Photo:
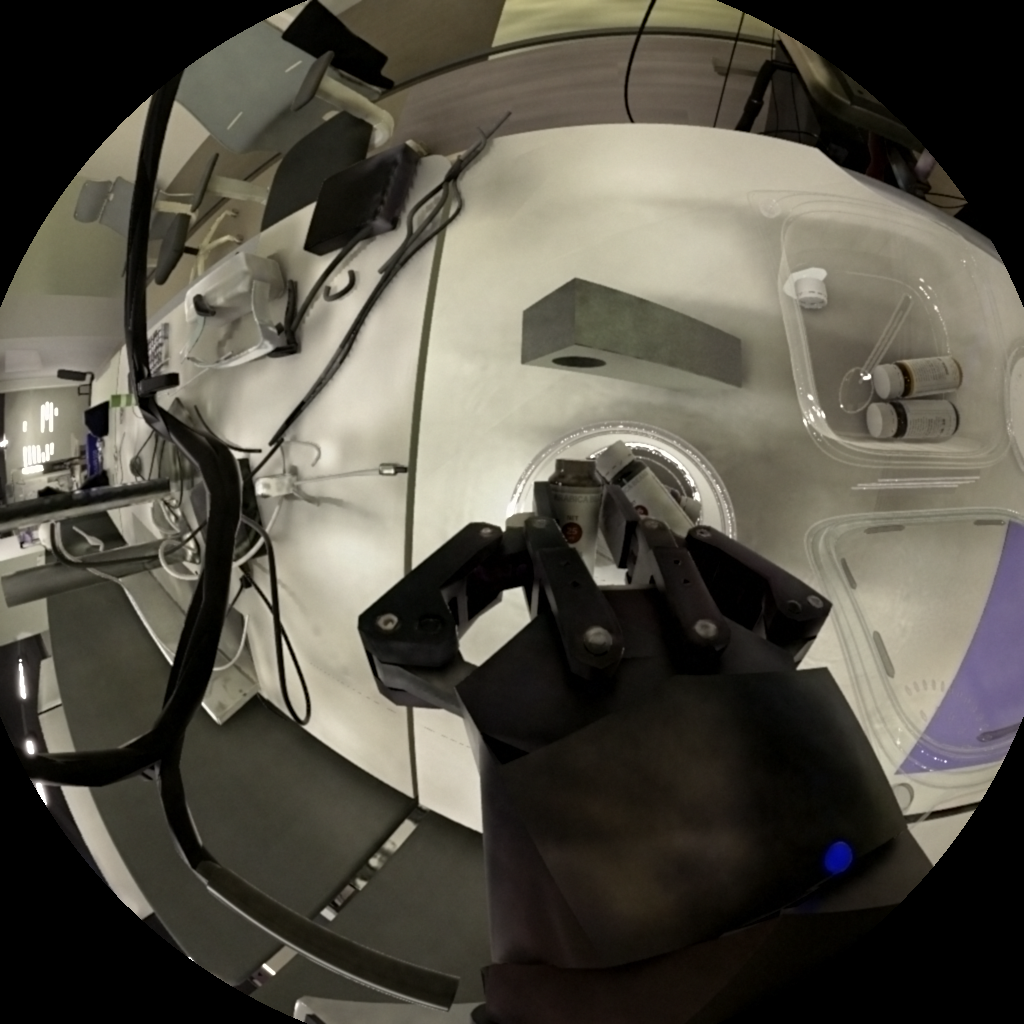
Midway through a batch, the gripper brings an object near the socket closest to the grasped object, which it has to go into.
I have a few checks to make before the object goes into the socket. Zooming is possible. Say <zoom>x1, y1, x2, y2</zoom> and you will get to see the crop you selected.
<zoom>430, 320, 740, 630</zoom>
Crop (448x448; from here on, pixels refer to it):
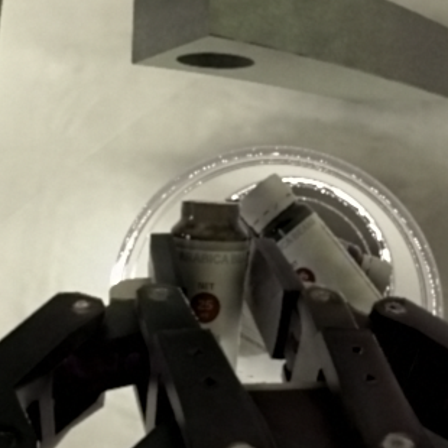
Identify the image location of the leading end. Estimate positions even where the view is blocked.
(210, 201)
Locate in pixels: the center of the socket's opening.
(215, 61)
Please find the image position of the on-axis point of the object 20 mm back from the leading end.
(206, 266)
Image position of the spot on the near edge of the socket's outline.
(215, 52)
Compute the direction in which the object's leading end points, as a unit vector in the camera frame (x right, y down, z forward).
[0.04, -0.98, -0.19]
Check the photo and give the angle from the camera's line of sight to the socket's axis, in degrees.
78
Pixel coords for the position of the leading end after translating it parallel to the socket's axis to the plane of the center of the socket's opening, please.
(216, 56)
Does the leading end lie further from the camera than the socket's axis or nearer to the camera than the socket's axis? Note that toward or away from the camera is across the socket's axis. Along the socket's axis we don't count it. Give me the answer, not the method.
Nearer
